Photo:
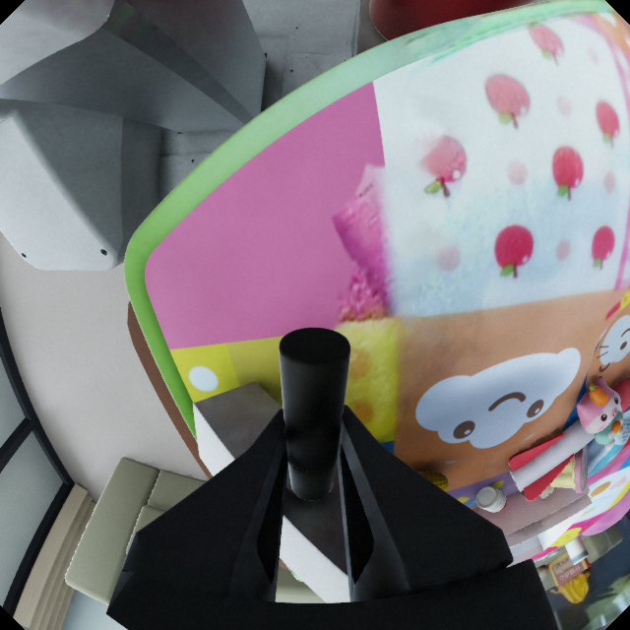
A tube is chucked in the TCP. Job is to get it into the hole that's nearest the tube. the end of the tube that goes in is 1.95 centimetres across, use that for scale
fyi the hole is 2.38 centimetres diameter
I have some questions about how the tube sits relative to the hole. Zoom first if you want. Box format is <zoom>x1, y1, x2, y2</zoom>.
<zoom>200, 340, 390, 530</zoom>
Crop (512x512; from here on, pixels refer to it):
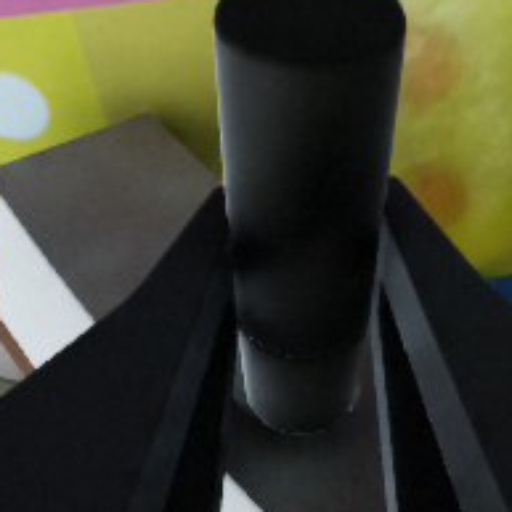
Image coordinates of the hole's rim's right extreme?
[360, 391]
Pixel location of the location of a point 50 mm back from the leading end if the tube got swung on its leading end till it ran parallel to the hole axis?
[369, 183]
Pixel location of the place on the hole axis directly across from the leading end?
[296, 365]
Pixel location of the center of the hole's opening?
[294, 372]
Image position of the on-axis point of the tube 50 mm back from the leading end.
[305, 179]
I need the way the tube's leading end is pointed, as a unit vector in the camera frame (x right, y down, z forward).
[-0.02, 0.90, 0.43]
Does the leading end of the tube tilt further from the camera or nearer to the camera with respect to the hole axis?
Further
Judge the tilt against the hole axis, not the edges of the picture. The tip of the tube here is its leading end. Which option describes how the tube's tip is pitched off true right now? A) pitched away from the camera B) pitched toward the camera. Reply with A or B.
A
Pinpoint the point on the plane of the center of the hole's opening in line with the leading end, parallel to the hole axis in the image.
[298, 397]
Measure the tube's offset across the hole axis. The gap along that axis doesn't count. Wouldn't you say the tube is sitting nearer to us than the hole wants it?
Yes
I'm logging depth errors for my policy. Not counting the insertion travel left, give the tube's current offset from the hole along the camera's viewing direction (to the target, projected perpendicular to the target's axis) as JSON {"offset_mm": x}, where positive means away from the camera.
{"offset_mm": -4.8}
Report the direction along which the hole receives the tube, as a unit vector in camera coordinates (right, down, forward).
[-0.18, 0.89, 0.43]
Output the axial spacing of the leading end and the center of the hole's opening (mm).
2.3 mm
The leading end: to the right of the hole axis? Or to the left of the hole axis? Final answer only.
Right
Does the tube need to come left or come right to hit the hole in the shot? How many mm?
Left, 2.0 mm
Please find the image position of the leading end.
[300, 390]
